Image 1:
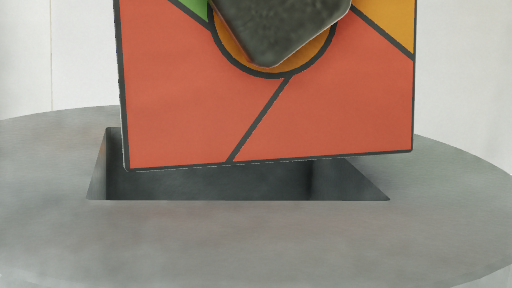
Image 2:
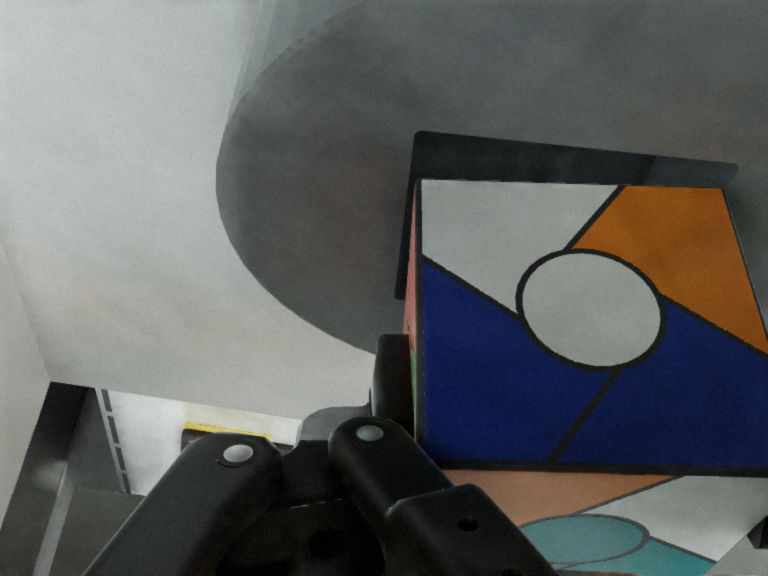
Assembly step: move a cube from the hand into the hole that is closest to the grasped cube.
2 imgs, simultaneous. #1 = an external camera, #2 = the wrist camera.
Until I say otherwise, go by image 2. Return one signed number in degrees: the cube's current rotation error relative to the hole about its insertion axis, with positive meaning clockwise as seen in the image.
-2

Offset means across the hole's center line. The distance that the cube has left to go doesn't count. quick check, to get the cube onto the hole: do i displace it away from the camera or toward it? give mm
toward the camera, 5.2 mm

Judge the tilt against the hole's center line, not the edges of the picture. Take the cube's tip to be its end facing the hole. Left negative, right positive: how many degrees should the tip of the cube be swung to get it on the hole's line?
5°

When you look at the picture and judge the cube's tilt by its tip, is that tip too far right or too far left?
The tip is too far left.

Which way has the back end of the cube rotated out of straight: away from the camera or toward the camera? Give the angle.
Toward the camera, 3°
